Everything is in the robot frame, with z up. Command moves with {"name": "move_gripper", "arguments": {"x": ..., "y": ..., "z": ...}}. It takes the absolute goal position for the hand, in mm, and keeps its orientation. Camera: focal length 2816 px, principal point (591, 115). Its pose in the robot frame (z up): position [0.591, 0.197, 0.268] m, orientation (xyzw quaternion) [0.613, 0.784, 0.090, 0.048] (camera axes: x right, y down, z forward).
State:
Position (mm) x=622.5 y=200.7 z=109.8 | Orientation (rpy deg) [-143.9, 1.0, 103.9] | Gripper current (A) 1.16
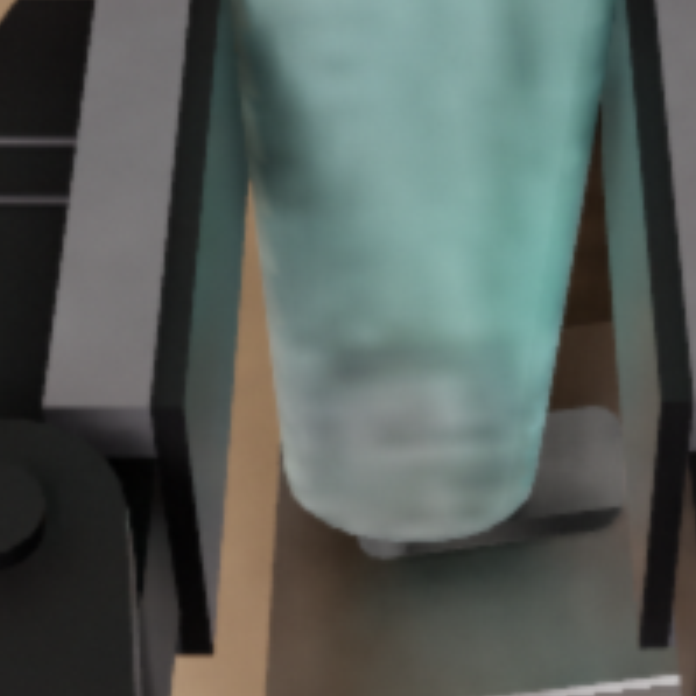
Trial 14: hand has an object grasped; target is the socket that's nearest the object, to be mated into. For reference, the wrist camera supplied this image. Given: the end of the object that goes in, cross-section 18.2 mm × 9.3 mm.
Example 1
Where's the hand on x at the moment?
622.5 mm

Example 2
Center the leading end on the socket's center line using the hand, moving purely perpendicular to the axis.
{"name": "move_gripper", "arguments": {"x": 618.9, "y": 204.9, "z": 108.2}}
